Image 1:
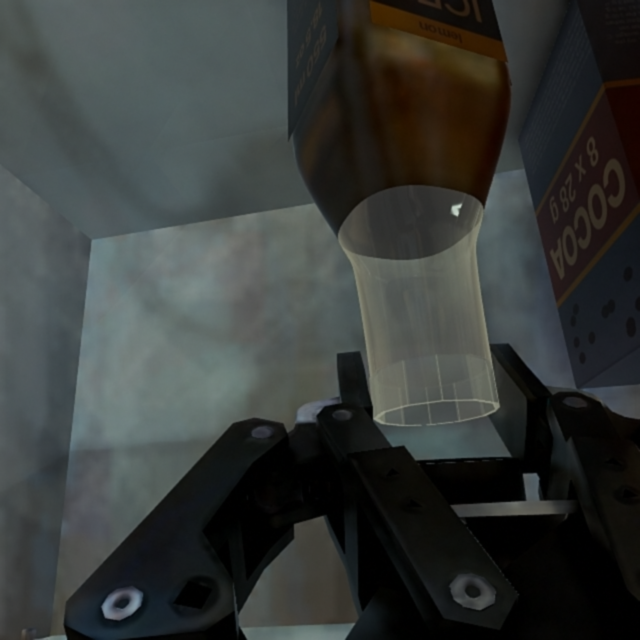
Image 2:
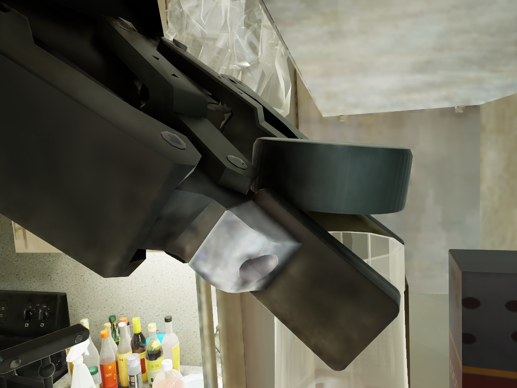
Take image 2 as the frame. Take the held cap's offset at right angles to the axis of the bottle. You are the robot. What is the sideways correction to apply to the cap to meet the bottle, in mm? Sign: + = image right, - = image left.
+2.4 mm
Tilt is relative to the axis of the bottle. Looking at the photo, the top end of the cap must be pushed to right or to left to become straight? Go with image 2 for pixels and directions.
left
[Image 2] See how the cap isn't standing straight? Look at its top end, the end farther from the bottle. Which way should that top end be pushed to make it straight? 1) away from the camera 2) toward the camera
1
